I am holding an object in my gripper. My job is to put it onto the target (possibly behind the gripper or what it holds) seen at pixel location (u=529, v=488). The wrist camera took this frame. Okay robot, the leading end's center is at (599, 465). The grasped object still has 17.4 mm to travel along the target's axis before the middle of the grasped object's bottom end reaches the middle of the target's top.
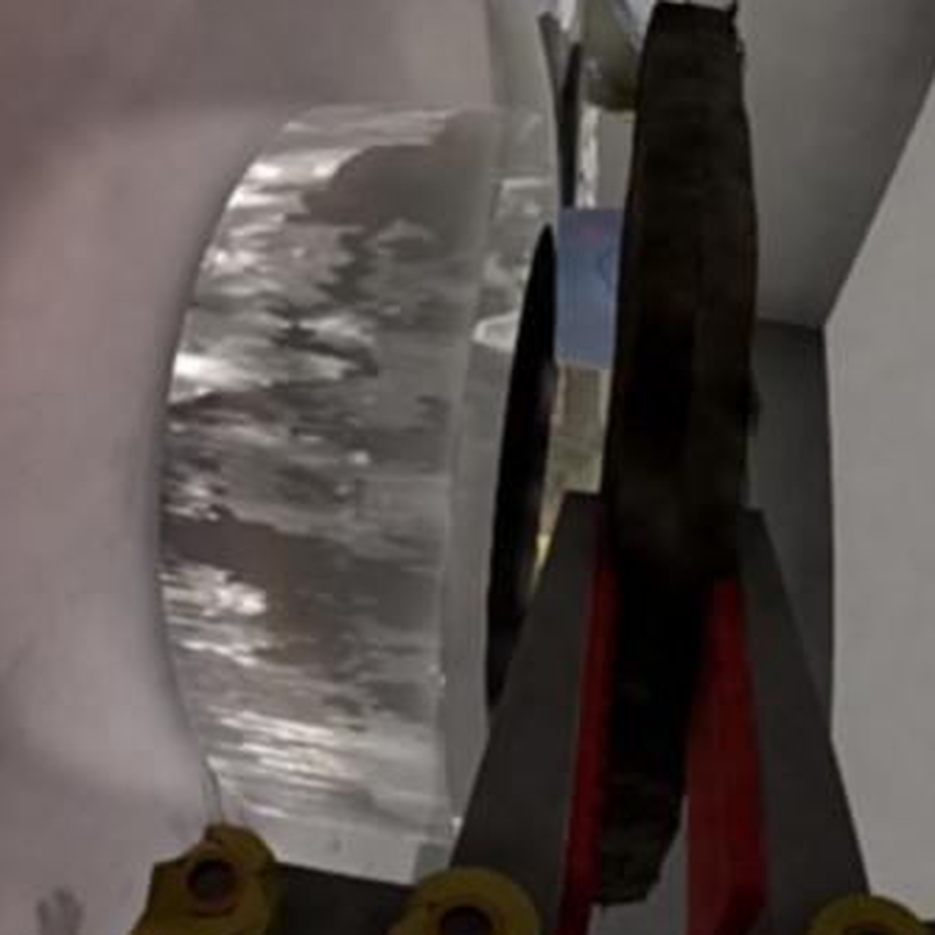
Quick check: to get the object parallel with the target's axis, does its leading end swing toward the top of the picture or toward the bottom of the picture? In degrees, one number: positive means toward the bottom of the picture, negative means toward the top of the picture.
0
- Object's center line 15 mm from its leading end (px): (662, 471)
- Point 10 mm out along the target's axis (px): (567, 492)
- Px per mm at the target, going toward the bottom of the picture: 3.9
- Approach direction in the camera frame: [-0.99, -0.10, 0.04]
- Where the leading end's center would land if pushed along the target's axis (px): (526, 458)
